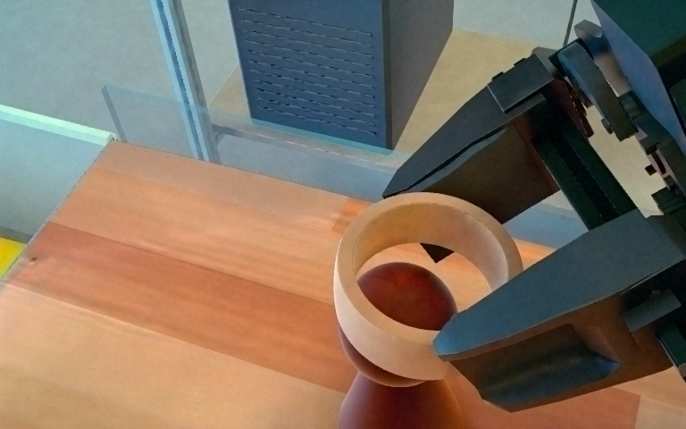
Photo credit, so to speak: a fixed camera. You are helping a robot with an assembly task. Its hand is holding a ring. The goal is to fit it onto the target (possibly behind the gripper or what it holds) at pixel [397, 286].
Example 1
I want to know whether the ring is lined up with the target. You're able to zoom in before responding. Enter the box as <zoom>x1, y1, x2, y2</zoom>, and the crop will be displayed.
<zoom>320, 129, 620, 429</zoom>
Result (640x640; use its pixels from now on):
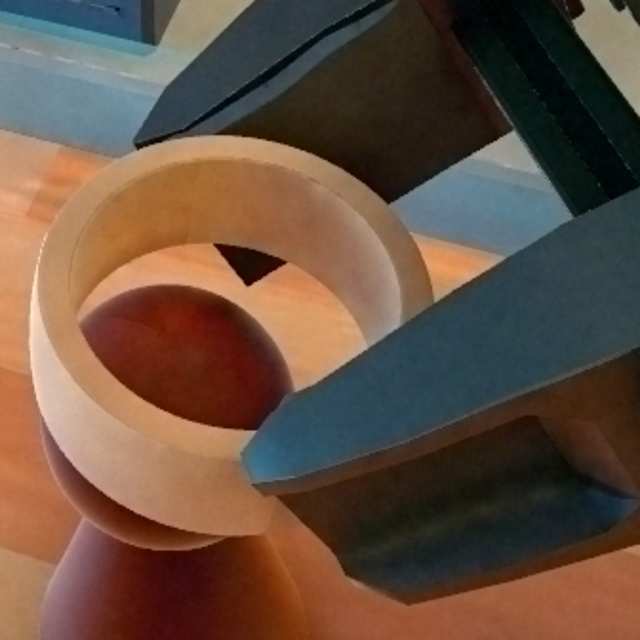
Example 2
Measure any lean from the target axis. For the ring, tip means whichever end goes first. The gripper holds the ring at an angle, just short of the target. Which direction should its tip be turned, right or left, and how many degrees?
Right, 5.6 degrees
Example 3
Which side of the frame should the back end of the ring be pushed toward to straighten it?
Left
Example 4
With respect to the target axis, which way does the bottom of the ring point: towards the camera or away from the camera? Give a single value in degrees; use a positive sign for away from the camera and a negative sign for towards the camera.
1.5
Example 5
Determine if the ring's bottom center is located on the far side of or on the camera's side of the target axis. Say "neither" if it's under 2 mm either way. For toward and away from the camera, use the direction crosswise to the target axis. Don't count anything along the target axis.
camera's side
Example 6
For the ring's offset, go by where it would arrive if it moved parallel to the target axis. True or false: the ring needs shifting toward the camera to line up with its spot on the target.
False
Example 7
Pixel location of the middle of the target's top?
(166, 336)
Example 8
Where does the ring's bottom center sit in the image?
(219, 367)
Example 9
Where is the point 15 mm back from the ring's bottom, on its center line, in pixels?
(235, 287)
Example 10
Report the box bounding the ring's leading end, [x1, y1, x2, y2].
[31, 218, 407, 538]
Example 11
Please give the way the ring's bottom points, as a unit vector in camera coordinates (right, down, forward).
[-0.04, 0.63, 0.78]
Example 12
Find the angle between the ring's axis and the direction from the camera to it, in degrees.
33.6 degrees
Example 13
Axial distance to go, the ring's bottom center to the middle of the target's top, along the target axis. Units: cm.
0.4 cm
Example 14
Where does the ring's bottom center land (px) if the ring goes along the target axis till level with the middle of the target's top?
(218, 386)
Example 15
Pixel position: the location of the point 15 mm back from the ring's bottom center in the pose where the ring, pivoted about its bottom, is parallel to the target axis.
(221, 284)
